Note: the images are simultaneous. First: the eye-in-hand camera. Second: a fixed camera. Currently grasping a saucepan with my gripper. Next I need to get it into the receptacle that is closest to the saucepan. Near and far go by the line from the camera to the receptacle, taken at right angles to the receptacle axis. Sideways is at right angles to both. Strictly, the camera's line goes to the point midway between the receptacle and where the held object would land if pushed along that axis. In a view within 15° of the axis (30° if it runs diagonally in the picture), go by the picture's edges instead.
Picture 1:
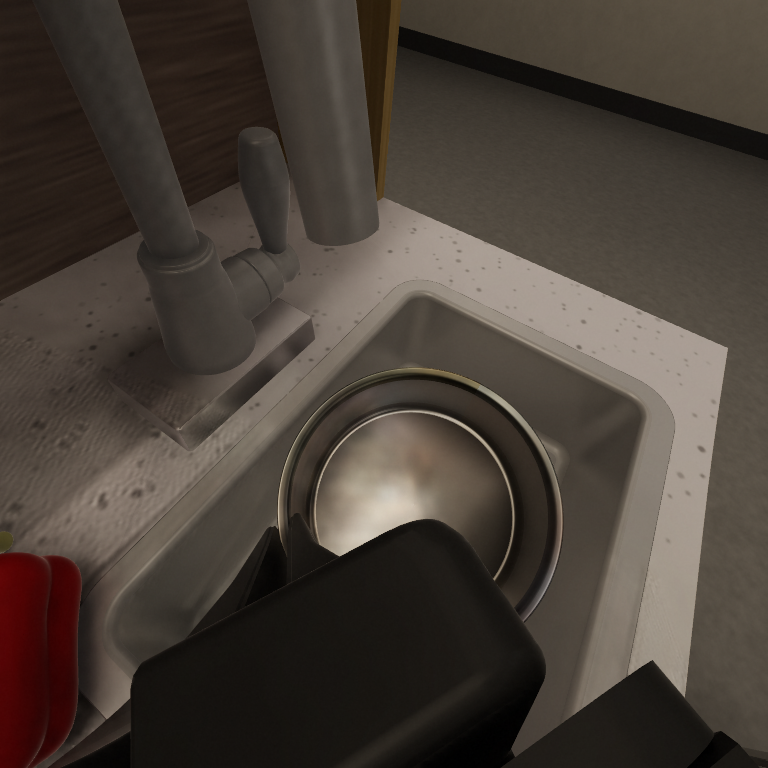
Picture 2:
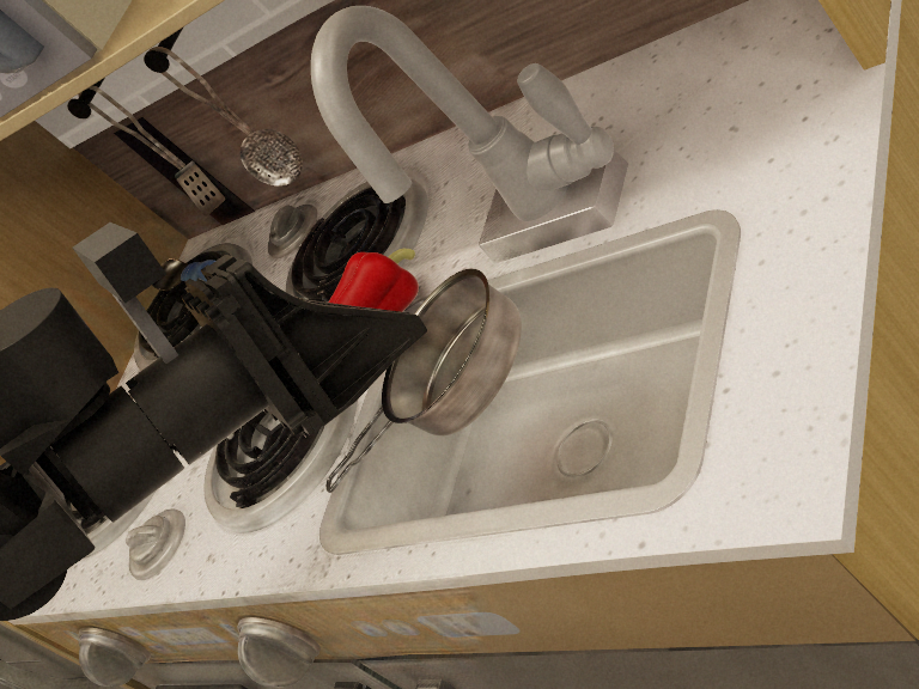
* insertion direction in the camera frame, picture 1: [-0.09, 0.58, 0.81]
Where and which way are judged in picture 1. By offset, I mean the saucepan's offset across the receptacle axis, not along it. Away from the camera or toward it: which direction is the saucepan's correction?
Away from the camera.
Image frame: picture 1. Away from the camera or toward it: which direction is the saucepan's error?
Toward the camera.
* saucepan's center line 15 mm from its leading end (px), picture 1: (416, 499)
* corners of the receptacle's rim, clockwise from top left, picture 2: (404, 317), (720, 221), (675, 481), (331, 533)
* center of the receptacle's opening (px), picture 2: (515, 385)
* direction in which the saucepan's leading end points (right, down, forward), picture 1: [0.00, 0.41, 0.91]
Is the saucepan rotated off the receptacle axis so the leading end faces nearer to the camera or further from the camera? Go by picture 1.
further
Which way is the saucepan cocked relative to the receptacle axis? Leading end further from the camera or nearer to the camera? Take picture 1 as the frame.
further
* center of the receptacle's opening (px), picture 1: (436, 488)
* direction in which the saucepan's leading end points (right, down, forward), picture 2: [0.78, 0.47, 0.41]
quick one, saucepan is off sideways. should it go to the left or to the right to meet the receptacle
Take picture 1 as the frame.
to the right
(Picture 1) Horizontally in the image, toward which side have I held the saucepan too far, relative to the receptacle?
The left.
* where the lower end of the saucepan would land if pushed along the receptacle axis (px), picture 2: (492, 384)
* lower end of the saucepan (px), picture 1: (413, 504)
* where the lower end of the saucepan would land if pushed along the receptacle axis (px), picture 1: (407, 516)
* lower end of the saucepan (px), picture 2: (474, 368)
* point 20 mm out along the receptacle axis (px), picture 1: (446, 471)
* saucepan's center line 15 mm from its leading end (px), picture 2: (453, 356)
